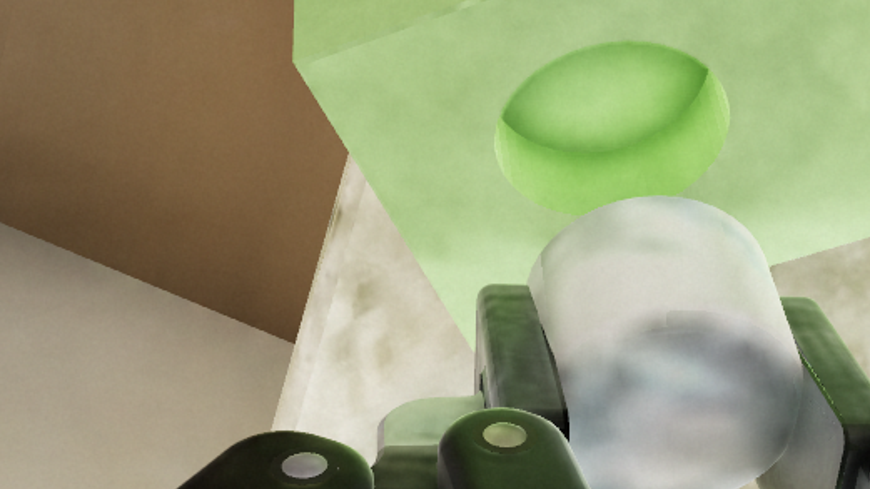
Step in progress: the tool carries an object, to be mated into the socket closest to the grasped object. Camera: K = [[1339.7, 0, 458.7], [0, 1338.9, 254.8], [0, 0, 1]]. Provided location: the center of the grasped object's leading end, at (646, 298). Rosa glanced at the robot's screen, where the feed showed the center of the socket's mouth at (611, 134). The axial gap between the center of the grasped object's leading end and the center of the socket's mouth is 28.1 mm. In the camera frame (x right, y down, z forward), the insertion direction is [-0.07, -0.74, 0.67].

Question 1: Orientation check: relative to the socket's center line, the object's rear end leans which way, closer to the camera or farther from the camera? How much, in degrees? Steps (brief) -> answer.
If it were straight, the object would be seen about 51° from end-on
It's seen about 39° from end-on
Its rear end leans 51 - 39 = 12° closer to the camera, so its leading end points farther from the camera
Final answer: closer, 12°

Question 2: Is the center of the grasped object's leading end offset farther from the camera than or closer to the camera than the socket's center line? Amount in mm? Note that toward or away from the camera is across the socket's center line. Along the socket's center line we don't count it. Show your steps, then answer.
Leading end at (646, 298), socket at (611, 134)
Gap along the axis ≈ 28.1 mm
Pushed straight in, it lands at (613, 145)
Its miss has a component of 10.9 px farther from the camera
Scale that way ≈ 5.22 px/mm
Offset = 10.9 / 5.22 = 2.1 mm
Final answer: farther, 2.1 mm
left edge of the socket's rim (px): (497, 159)
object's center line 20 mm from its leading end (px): (670, 406)
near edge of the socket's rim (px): (592, 44)
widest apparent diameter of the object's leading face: 247 px
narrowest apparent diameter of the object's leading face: 190 px
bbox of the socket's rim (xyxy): [494, 41, 728, 216]
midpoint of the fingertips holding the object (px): (640, 356)
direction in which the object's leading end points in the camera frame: [-0.02, -0.59, 0.81]
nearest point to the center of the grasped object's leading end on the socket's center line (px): (644, 287)
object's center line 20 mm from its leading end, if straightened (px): (674, 429)
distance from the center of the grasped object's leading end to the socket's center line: 2.1 mm
